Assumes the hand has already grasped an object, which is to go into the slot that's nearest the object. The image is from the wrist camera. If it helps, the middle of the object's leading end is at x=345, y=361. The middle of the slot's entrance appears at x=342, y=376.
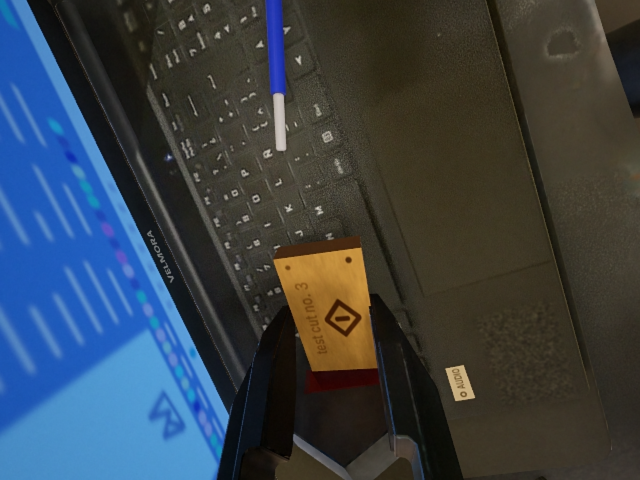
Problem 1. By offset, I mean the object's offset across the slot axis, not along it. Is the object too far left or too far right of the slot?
right
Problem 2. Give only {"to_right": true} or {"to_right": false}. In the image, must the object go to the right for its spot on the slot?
{"to_right": false}
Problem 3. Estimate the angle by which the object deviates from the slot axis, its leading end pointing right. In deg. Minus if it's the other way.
-7
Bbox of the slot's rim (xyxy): [308, 361, 379, 392]
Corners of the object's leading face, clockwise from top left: x=314, y=356, x=378, y=351, x=380, y=367, x=312, y=371
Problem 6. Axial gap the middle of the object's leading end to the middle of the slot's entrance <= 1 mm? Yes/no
No
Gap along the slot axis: 7 mm
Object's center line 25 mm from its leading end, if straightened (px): x=330, y=329
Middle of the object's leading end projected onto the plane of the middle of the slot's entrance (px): x=349, y=370
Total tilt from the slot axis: 8°
